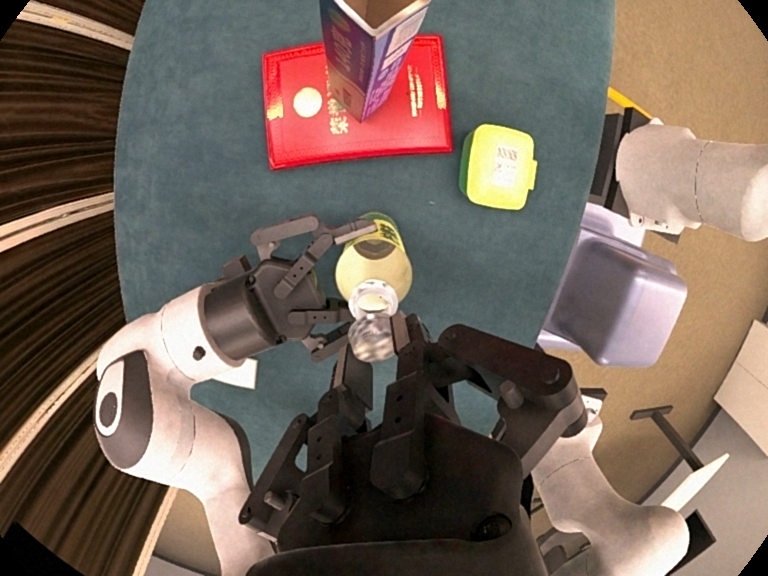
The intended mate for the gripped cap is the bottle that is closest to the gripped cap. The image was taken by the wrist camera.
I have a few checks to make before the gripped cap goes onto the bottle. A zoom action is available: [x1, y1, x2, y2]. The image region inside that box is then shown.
[320, 260, 430, 370]
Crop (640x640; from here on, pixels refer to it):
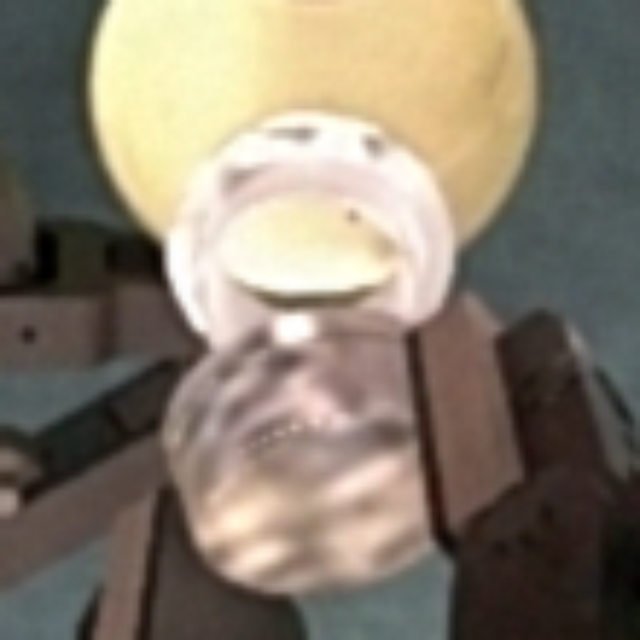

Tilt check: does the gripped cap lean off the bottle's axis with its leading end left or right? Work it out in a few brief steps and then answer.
Leading end at [309, 410]
10 mm back along its center line: [335, 490]
If it were straight, that would be at [309, 466]
The difference has a component of 24.8 px right
At about 11.03 px/mm, that's 24.8 / 11.03 = 2.2 mm
Its back end leans asin(2.2 / 10) = 13° that way, so its leading end points left
Answer: left

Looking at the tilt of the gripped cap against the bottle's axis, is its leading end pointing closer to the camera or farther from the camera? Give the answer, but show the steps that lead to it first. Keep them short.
Leading end at [309, 410]
10 mm back along its center line: [335, 490]
If it were straight, that would be at [309, 466]
The difference has a component of 29.3 px farther from the camera
At about 9.26 px/mm, that's 29.3 / 9.26 = 3.2 mm
Its back end leans asin(3.2 / 10) = 19° that way, so its leading end points closer to the camera
Answer: closer

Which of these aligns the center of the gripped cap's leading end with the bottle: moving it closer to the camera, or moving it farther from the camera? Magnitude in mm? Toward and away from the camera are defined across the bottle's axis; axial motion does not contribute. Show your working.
Leading end at [309, 410], bottle at [311, 297]
Gap along the axis ≈ 24.0 mm
Pushed straight on, it lands at [307, 296]
Its miss has a component of 0.8 px closer to the camera
Scale that way ≈ 8.37 px/mm
Offset = 0.8 / 8.37 = 0.1 mm
Answer: 0.1 mm farther

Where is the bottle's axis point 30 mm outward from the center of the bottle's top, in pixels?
[313, 444]

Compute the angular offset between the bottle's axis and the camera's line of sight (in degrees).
27

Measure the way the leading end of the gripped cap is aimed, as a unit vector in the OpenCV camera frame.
[-0.26, -0.64, 0.72]

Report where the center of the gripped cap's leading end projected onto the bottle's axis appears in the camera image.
[312, 411]
